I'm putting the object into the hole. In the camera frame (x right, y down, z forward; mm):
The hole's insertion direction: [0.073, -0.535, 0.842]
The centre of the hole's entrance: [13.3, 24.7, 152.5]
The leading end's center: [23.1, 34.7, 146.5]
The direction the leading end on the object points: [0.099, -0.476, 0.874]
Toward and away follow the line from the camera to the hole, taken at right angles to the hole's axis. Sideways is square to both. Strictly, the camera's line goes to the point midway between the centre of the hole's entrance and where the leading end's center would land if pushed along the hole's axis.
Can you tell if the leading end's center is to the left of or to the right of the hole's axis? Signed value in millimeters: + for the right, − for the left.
10.1
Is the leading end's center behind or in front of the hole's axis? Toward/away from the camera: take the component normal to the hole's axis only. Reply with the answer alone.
behind
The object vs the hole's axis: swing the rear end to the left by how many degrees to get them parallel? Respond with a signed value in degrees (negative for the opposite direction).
-1
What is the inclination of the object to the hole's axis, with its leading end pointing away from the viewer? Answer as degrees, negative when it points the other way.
4
